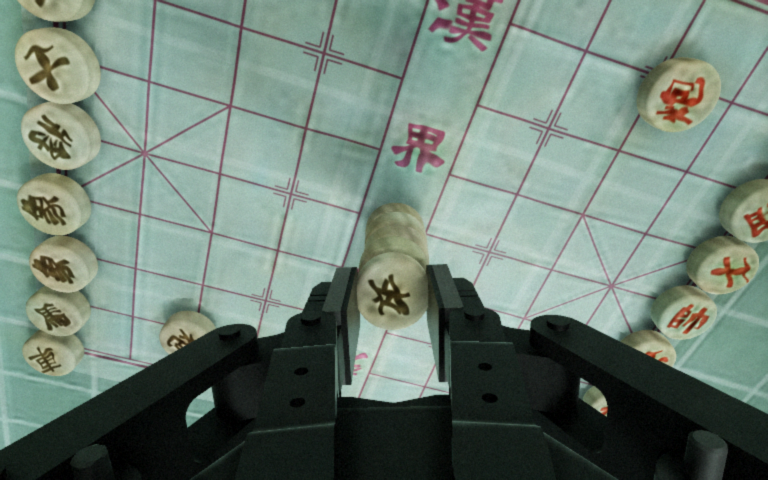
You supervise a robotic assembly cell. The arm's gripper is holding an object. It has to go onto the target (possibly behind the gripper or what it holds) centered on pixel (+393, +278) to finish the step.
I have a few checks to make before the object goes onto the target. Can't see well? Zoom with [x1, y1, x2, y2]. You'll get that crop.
[320, 220, 450, 350]
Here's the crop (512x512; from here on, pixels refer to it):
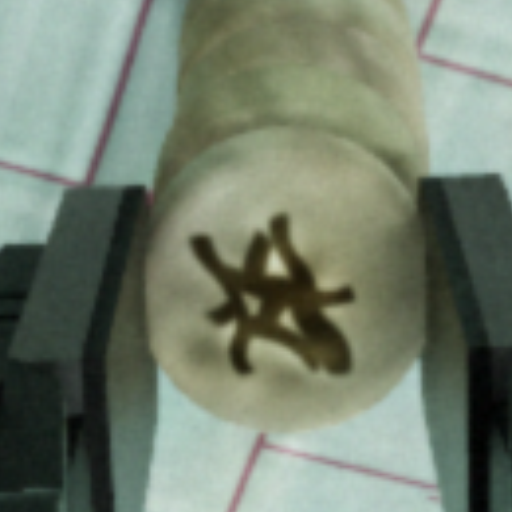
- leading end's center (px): (285, 260)
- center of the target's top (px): (288, 231)
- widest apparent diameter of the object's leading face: 284 px
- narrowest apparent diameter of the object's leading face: 269 px
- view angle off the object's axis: 19°
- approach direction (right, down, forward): [0.02, -0.47, 0.88]
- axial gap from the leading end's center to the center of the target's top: 4.4 mm
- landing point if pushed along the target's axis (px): (285, 233)
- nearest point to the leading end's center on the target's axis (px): (288, 258)
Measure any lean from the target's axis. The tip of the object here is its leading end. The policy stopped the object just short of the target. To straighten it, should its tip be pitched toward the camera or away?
Its tip should be pitched toward the camera.
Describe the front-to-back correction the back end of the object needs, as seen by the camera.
Leaning away from the camera
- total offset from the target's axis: 0.3 mm
